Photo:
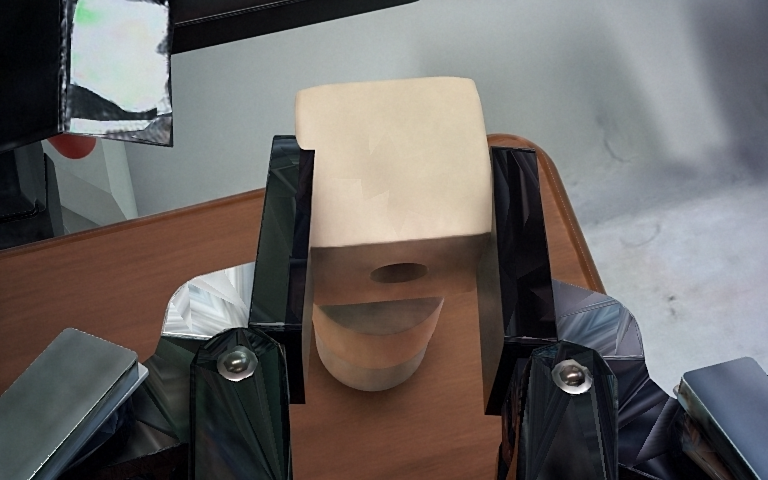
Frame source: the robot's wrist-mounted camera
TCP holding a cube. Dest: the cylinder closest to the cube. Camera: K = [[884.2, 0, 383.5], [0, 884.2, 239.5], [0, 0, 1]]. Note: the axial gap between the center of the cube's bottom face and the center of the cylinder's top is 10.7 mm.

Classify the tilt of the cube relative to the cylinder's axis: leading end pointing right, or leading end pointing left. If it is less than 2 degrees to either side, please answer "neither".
neither
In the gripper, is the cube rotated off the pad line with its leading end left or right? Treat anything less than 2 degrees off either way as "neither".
neither
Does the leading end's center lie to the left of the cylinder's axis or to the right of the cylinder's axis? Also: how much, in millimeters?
right, 1 mm
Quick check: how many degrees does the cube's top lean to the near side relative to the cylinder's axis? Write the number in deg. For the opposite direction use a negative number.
1
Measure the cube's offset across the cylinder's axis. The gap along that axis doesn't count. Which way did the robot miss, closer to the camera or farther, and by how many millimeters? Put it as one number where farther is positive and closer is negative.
+3 mm
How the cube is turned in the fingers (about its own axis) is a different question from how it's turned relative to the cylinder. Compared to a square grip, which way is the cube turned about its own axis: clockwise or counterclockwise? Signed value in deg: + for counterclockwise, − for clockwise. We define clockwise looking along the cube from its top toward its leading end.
8
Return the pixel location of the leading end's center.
[387, 229]
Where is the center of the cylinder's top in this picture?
[377, 262]
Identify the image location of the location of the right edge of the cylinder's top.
[452, 268]
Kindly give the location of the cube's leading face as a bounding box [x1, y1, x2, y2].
[302, 156, 477, 308]
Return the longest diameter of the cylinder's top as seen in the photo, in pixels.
148 px
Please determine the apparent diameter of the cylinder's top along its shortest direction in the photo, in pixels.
138 px
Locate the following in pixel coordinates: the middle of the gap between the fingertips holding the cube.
[401, 179]
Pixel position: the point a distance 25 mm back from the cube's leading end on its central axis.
[393, 170]
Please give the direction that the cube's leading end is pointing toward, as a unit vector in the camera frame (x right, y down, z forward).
[-0.03, 0.36, 0.93]
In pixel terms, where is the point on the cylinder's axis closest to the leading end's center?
[379, 242]
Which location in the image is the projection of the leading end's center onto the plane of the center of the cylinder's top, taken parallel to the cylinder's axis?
[386, 250]
